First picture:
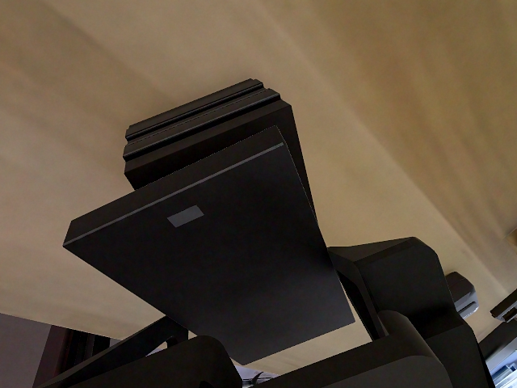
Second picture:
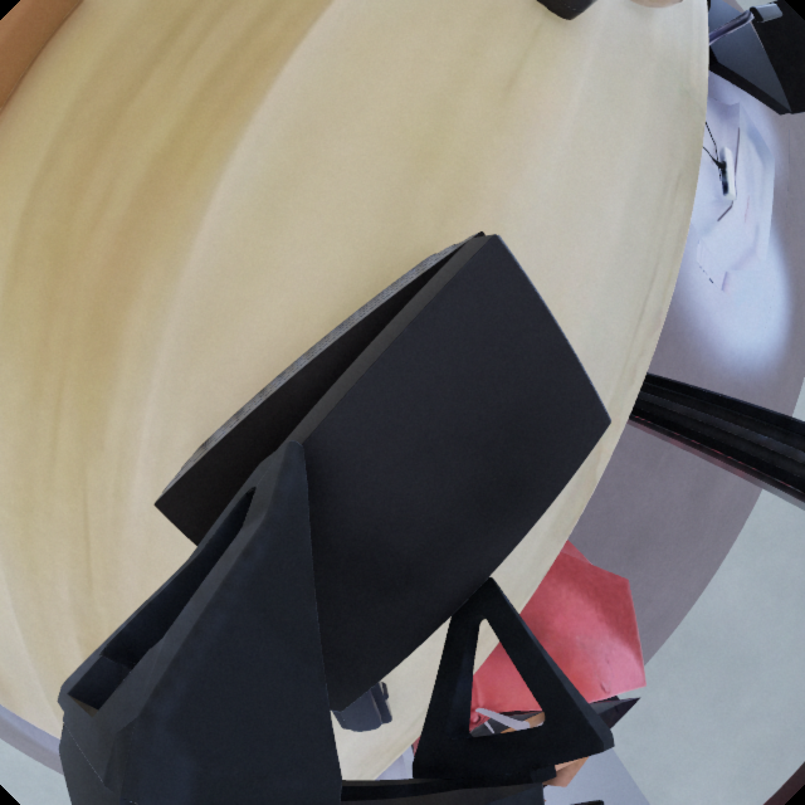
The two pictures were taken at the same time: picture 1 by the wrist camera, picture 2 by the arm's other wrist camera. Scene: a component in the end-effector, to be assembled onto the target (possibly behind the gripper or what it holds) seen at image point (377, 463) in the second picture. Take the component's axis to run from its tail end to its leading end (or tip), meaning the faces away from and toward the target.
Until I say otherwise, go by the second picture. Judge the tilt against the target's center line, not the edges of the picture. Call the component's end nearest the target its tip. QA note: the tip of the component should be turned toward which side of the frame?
Right
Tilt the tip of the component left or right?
Right
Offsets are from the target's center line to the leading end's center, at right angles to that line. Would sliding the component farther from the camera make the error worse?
Yes
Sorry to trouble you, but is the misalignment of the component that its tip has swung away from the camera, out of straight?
No
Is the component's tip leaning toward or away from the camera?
It's leaning toward the camera.
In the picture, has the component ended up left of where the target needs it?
Yes
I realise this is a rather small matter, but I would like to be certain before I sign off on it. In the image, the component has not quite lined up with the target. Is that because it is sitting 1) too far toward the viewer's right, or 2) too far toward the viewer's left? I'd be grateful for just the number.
2
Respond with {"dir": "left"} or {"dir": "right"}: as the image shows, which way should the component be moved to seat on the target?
{"dir": "right"}
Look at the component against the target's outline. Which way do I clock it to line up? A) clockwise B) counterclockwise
A
